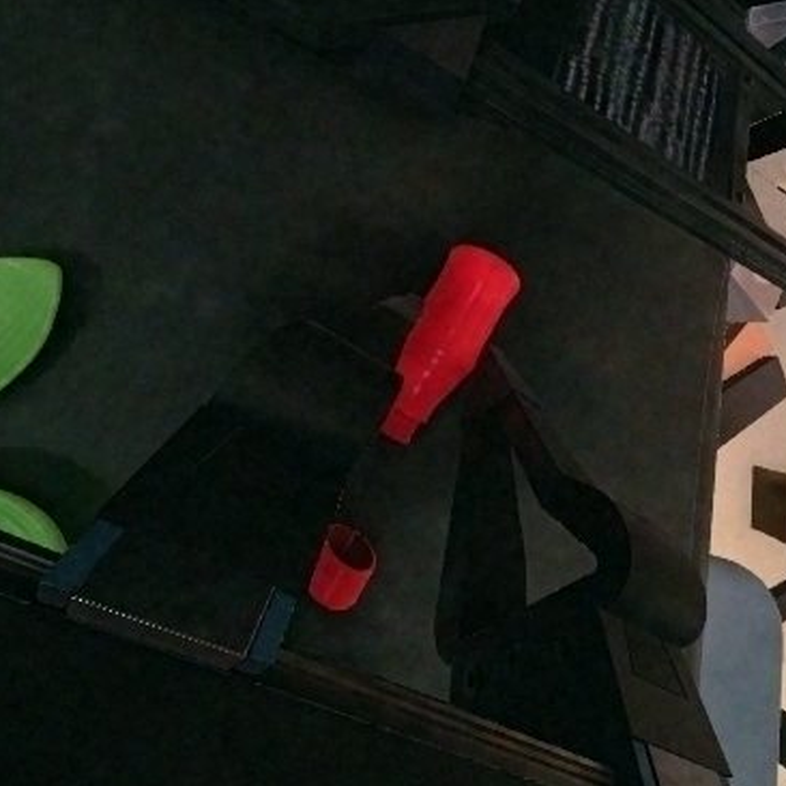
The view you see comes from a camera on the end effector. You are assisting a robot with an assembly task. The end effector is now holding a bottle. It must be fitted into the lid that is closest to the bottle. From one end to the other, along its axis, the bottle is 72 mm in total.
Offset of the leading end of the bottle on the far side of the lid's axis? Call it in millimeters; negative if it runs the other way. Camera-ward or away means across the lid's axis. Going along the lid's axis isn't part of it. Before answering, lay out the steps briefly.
Leading end at (389, 430), lid at (350, 546)
Gap along the axis ≈ 38.1 mm
Pushed straight in, it lands at (325, 535)
Its miss has a component of 6.8 px closer to the camera
Scale that way ≈ 1.85 px/mm
Offset = 6.8 / 1.85 = 3.7 mm
Answer: -3.7
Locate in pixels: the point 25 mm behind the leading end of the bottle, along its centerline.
(426, 368)
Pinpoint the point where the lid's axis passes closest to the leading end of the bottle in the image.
(411, 442)
